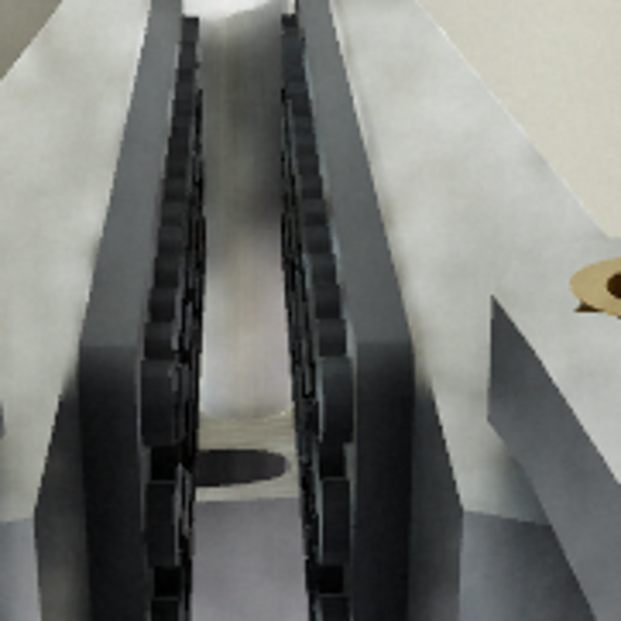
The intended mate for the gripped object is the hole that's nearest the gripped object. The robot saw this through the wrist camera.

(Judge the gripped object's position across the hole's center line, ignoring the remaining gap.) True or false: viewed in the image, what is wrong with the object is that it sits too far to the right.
True
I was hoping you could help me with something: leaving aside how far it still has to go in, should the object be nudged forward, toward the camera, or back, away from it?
forward
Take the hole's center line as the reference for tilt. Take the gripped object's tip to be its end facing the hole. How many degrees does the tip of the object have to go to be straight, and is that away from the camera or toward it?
20°, toward the camera
